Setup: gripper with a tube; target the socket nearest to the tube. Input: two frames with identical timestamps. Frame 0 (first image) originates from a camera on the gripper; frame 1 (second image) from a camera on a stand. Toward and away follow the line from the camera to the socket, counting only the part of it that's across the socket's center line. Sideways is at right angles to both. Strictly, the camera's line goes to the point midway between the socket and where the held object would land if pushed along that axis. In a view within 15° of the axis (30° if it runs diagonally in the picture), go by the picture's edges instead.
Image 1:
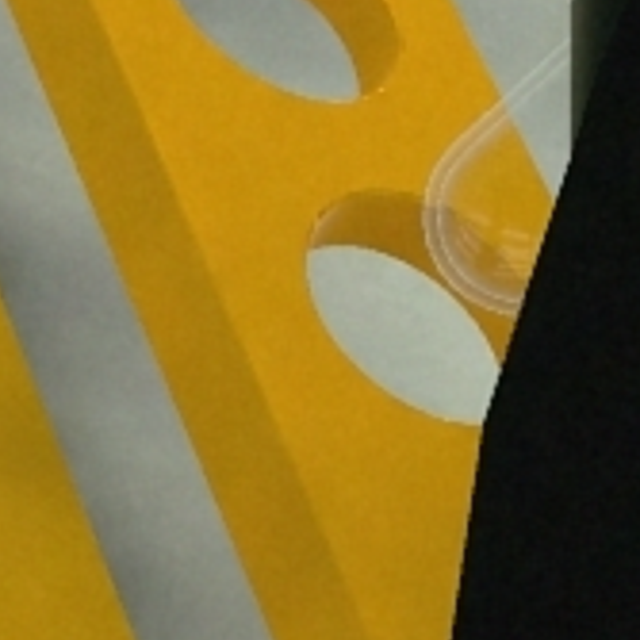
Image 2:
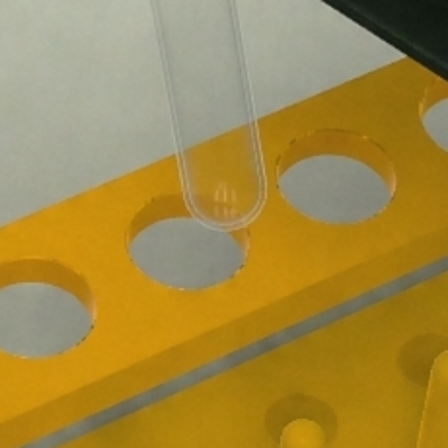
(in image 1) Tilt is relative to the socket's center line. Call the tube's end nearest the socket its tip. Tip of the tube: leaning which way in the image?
Left

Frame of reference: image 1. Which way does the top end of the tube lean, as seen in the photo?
Right

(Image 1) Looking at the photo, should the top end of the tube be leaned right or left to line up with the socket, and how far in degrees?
Left, 6°

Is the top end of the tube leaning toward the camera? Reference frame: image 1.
No

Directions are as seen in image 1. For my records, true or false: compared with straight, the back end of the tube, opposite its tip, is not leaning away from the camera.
False

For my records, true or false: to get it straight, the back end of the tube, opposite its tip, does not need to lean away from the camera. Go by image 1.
True

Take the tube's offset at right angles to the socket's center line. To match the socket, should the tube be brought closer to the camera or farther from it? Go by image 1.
Farther

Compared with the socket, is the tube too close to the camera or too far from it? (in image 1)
Too close

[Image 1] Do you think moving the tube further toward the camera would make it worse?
Yes
